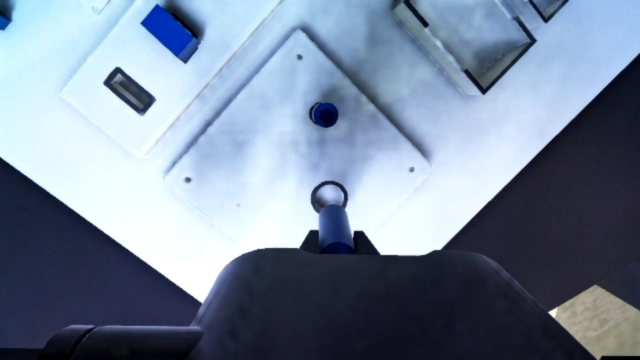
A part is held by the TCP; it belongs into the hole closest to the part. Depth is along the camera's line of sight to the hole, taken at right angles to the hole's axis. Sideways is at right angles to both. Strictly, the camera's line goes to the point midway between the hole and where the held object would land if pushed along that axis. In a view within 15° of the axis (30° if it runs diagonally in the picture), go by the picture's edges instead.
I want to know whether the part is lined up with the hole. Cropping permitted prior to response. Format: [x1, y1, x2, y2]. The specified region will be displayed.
[260, 160, 390, 290]
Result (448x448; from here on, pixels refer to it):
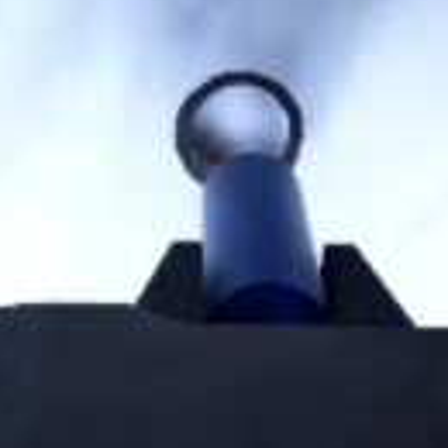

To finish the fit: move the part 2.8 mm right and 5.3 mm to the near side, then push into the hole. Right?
Not yet. Tilt the part's rear end 7° right, pivoting on its leading end. Then make that move, and push it straight in.

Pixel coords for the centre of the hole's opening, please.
(240, 134)

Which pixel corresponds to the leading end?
(252, 199)

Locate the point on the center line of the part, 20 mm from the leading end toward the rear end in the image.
(256, 249)

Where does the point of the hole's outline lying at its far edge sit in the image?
(260, 177)

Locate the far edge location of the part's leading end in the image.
(272, 243)

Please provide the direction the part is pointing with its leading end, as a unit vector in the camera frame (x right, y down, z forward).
[0.00, -0.25, 0.97]

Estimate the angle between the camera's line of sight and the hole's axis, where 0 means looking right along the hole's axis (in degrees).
18°

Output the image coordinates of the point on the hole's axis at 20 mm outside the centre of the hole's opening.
(258, 169)

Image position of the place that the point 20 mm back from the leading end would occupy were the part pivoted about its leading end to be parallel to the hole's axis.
(272, 245)

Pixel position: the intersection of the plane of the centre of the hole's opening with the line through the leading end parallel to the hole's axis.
(238, 168)
